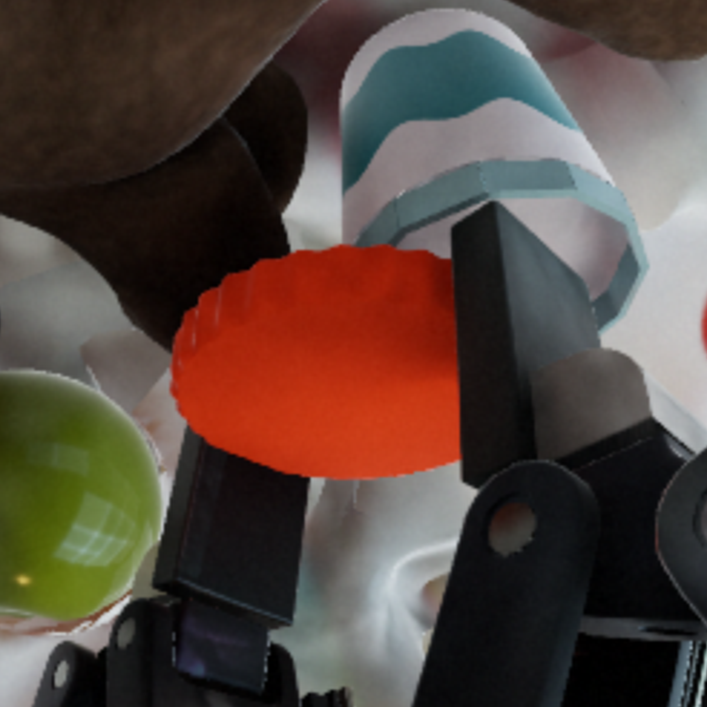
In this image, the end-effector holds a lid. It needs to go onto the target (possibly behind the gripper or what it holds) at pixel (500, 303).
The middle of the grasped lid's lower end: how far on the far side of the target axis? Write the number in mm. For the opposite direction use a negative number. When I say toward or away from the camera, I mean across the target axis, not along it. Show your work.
Leading end at (356, 360), target at (500, 303)
Gap along the axis ≈ 4.4 mm
Pushed straight on, it lands at (353, 336)
Its miss has a component of 4.0 px away from the camera
Scale that way ≈ 3.99 px/mm
Offset = 4.0 / 3.99 = 1.0 mm
Final answer: 1.0

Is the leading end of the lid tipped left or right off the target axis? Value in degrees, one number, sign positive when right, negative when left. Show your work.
Leading end at (356, 360)
10 mm back along its center line: (358, 422)
If it were straight, that would be at (363, 421)
The difference has a component of 5.5 px left
At about 7.33 px/mm, that's 5.5 / 7.33 = 0.8 mm
Its rear end leans asin(0.8 / 10) = 5° that way, so its leading end points right
Final answer: 5
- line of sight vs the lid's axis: 58°
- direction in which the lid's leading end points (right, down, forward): [-0.03, -0.74, 0.67]
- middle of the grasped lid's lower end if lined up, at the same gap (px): (507, 327)
